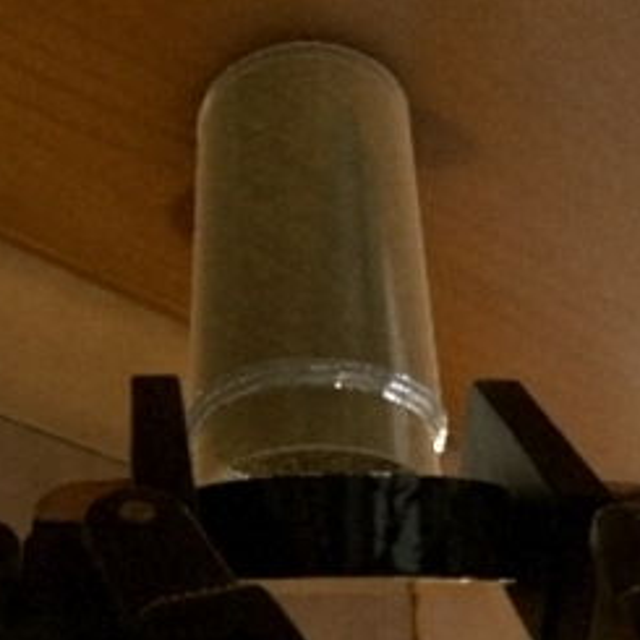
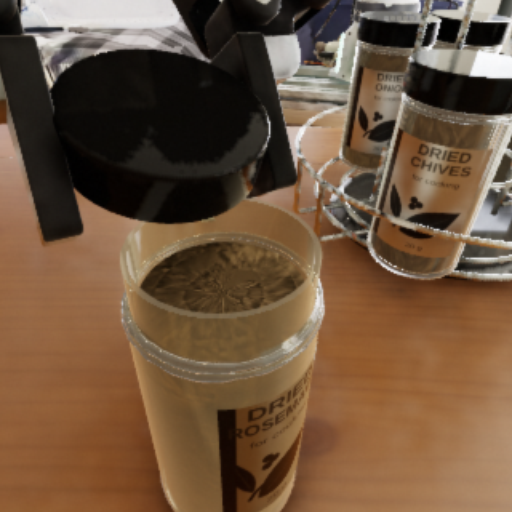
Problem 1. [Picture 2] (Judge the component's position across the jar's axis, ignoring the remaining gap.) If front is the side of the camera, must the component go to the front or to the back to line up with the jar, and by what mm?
To the front, 23.5 mm.
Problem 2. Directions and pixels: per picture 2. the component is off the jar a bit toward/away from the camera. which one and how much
away, 23.5 mm
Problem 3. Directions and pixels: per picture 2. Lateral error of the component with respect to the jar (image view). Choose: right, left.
Left
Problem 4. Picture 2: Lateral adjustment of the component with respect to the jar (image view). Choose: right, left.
Right
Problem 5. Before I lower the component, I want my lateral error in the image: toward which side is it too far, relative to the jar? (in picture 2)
The left.
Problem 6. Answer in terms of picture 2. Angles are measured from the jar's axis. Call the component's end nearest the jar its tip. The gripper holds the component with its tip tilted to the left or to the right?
The tip is tilted to the left.
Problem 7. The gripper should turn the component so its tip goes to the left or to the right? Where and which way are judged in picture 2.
So the tip goes to the right.
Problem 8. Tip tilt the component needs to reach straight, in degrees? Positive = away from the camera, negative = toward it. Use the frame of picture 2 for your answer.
-16.5°
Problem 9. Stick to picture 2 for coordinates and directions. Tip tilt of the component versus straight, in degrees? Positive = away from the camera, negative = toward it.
+16.5°
